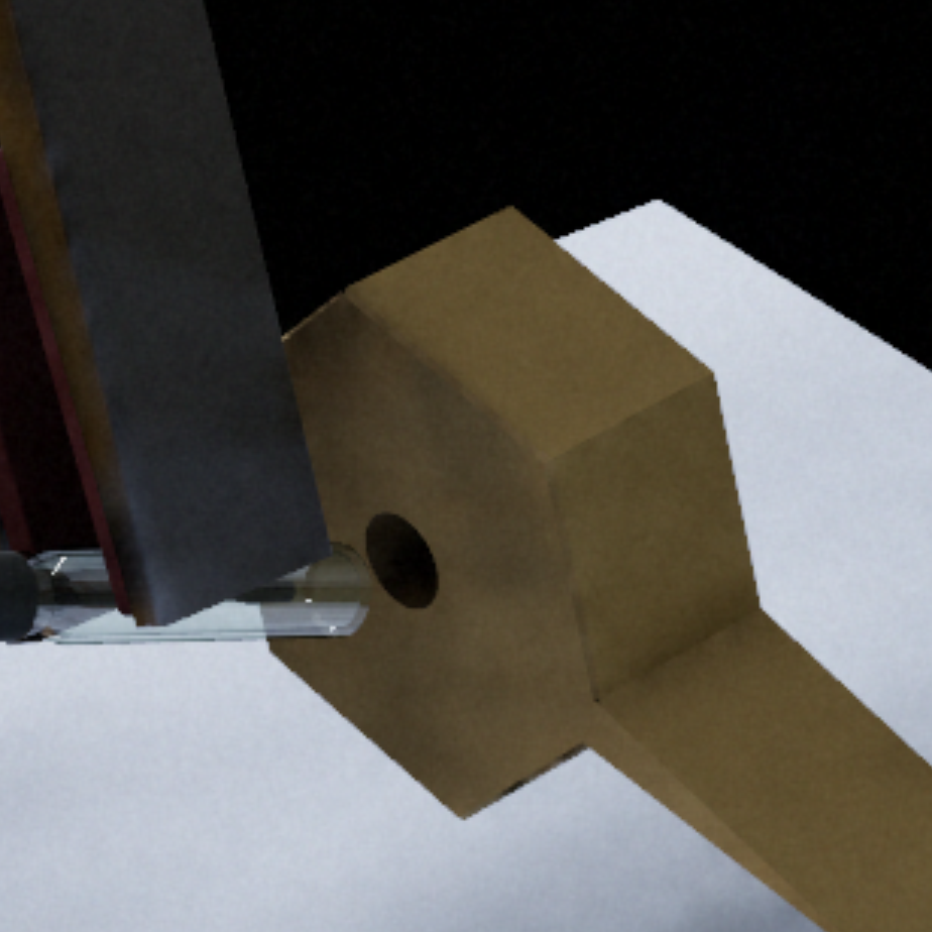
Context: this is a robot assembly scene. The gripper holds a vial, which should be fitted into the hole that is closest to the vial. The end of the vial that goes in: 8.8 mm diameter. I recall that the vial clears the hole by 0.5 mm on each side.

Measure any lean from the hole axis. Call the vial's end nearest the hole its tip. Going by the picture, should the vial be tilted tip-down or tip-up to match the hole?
tip-up
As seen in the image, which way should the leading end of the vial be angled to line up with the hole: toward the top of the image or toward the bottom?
top
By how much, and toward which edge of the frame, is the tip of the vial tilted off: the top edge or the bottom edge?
19° toward the bottom edge
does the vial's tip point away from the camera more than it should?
yes
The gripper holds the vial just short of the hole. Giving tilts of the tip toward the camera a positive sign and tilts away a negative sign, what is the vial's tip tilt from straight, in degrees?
-14°
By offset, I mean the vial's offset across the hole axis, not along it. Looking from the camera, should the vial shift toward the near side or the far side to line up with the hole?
Far side
